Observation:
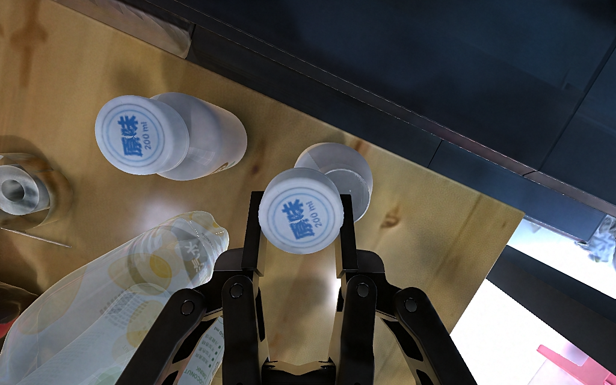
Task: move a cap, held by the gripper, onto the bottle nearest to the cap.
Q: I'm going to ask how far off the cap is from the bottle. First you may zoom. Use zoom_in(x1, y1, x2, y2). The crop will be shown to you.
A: zoom_in(180, 100, 390, 310)
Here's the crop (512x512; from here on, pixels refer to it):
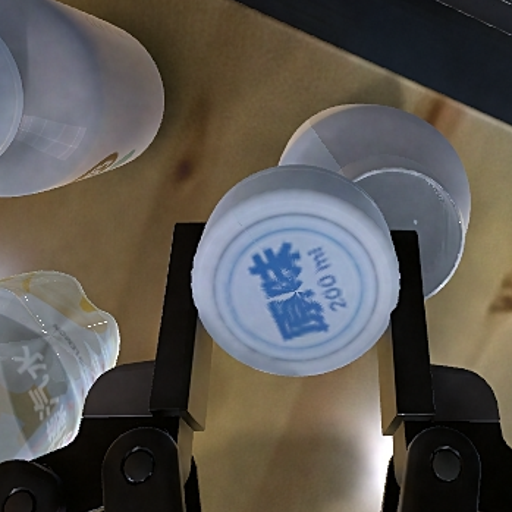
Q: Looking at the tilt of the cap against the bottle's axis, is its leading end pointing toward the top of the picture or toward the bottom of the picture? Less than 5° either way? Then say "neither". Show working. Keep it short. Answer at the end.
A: Leading end at (297, 255)
10 mm back along its center line: (296, 275)
If it were straight, that would be at (296, 267)
The difference has a component of 7.5 px toward the bottom of the picture
At about 4.91 px/mm, that's 7.5 / 4.91 = 1.5 mm
Its rear end leans asin(1.5 / 10) = 9° that way, so its leading end points toward the top of the picture
=> Up
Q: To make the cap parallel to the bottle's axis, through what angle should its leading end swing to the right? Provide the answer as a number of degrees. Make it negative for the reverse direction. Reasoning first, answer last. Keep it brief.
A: Leading end at (297, 255)
10 mm back along its center line: (296, 275)
If it were straight, that would be at (296, 267)
The difference has a component of 0.3 px to the left
At about 5.1 px/mm, that's 0.3 / 5.1 = 0.1 mm
Its rear end leans asin(0.1 / 10) = 1° that way, so its leading end points to the right
=> -1
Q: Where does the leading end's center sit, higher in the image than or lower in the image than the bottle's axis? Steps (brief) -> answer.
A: Leading end at (297, 255), bottle at (390, 239)
Gap along the axis ≈ 6.0 mm
Pushed straight on, it lands at (297, 248)
Its miss has a component of 8.9 px toward the bottom of the picture
Scale that way ≈ 4.37 px/mm
Offset = 8.9 / 4.37 = 2.0 mm
=> Lower
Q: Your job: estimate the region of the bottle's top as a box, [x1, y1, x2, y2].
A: [315, 163, 465, 309]
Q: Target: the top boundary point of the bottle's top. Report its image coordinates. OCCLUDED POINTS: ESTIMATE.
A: (392, 163)
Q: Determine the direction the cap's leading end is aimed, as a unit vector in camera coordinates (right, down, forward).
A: [-0.01, -0.35, 0.94]
